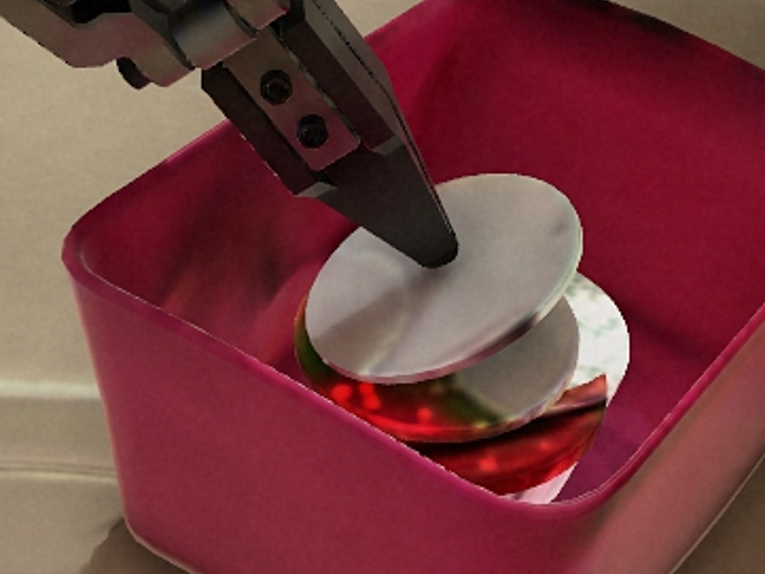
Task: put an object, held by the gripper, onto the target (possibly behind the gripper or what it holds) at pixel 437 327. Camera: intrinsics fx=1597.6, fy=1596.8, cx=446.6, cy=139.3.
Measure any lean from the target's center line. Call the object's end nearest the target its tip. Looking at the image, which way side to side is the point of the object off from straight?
Right
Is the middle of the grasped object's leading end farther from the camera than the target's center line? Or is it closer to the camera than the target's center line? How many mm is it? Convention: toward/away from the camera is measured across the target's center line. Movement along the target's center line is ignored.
0.3 mm closer
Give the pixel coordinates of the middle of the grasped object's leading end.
(444, 277)
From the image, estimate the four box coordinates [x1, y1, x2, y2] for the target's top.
[294, 238, 579, 431]
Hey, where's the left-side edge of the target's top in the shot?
(292, 319)
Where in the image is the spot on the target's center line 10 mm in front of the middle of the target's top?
(439, 285)
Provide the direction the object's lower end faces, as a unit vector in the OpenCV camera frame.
[0.36, 0.77, 0.52]
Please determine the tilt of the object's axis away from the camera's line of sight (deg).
54
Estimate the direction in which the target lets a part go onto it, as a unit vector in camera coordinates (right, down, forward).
[-0.04, 0.82, 0.57]
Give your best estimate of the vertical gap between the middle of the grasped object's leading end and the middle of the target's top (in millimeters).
12.2
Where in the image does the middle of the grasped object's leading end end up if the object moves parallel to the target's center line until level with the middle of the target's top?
(441, 328)
